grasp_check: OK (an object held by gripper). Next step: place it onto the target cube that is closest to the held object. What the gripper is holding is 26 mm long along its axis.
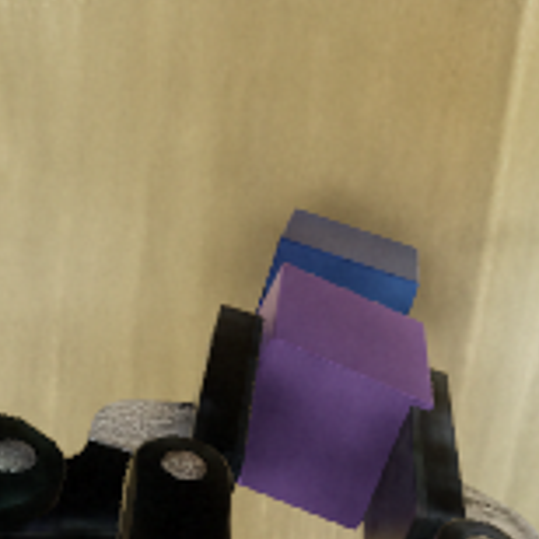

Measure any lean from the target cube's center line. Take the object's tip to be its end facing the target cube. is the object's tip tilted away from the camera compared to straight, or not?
no
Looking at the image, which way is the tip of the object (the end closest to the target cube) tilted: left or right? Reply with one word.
left
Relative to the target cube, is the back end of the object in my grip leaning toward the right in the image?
Yes
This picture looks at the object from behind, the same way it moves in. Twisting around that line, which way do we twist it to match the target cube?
Counterclockwise.
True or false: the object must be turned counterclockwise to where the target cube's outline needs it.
True
